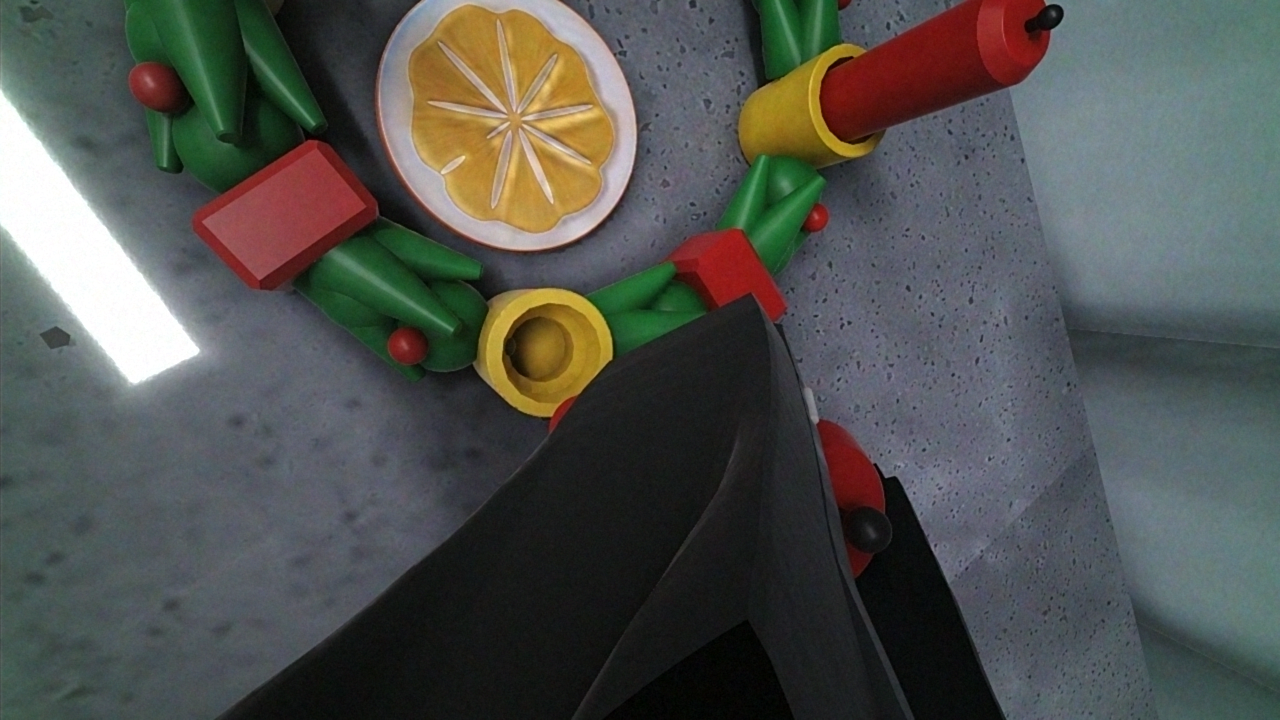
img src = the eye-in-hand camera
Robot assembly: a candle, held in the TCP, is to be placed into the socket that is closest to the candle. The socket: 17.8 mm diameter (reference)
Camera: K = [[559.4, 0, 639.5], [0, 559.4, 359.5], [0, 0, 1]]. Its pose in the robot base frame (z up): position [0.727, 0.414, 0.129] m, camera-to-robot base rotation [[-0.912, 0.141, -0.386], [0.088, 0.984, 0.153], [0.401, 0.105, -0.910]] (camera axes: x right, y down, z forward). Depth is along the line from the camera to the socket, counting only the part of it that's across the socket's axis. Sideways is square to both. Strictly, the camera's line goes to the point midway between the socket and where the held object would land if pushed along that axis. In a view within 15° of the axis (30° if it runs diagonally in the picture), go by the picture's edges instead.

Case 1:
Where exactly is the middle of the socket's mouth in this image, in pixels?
(553, 353)
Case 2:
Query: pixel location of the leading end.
(579, 427)
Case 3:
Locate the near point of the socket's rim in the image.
(509, 328)
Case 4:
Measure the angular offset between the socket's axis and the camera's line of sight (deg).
16
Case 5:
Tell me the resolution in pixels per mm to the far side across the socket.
5.3
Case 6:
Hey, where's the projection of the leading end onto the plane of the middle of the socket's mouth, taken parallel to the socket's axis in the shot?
(570, 421)
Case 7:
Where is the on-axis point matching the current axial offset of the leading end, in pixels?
(561, 356)
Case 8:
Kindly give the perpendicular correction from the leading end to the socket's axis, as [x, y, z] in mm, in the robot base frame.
[1.8, -13.3, 0.0]
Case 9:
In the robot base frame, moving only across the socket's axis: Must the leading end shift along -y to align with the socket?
yes
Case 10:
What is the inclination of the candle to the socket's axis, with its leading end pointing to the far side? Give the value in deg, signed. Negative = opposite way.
0
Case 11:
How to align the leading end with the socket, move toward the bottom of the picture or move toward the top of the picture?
up
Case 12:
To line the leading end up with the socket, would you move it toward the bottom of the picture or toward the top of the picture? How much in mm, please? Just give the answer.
10 mm up
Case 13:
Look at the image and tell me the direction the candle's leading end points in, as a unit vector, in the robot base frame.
[0.06, 0.08, -0.99]
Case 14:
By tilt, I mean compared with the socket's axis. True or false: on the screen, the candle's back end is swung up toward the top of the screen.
True
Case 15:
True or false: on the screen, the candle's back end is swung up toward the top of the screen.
True
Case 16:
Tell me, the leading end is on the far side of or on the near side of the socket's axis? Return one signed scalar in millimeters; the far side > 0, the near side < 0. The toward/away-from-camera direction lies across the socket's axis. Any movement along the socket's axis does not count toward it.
9
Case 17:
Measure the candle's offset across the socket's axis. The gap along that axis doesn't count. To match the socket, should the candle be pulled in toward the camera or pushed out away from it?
Pulled in
